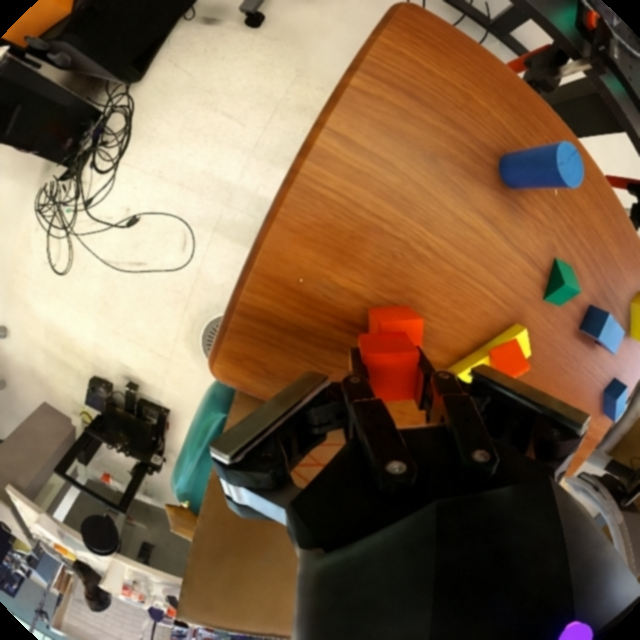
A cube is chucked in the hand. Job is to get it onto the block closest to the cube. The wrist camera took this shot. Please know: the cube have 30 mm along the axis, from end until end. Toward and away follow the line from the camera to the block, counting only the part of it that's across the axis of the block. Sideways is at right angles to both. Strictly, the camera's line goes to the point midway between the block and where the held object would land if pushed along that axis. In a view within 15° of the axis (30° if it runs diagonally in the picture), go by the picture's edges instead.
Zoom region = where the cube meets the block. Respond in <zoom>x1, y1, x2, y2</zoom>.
<zoom>290, 260, 440, 410</zoom>
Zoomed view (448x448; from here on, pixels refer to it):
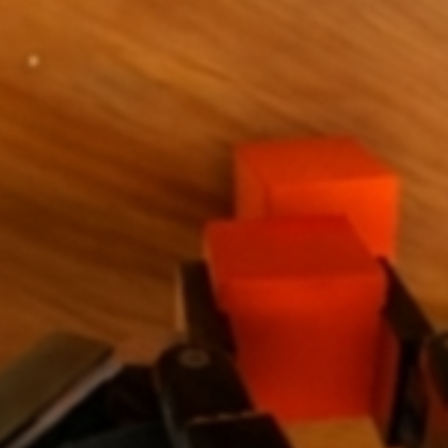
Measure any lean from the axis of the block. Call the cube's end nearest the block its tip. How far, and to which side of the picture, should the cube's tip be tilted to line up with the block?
4° to the left
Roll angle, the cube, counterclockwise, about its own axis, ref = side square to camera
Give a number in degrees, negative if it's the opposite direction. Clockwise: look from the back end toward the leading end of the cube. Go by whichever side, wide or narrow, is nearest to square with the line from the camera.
-19
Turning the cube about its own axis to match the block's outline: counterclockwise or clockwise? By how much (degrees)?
0 degrees
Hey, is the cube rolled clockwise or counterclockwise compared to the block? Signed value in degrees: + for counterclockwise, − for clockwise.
0
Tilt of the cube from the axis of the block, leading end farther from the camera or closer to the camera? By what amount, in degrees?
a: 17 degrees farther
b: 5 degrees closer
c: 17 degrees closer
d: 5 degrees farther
d
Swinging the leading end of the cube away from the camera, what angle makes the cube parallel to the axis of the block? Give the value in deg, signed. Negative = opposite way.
-5
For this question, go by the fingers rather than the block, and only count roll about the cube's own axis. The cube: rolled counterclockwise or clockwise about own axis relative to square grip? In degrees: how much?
2 degrees counterclockwise
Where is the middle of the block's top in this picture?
x=333, y=248
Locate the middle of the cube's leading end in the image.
x=275, y=282
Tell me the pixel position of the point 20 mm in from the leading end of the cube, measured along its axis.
x=291, y=327
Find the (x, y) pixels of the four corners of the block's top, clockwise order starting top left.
x=267, y=187, x=400, y=174, x=391, y=303, x=265, y=320
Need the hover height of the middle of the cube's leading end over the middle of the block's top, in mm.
3
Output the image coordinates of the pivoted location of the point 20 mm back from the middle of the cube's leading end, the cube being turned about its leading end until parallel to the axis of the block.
x=303, y=329
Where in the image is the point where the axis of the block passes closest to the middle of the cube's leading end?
x=337, y=254
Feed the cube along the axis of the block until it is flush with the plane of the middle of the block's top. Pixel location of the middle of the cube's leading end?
x=271, y=276
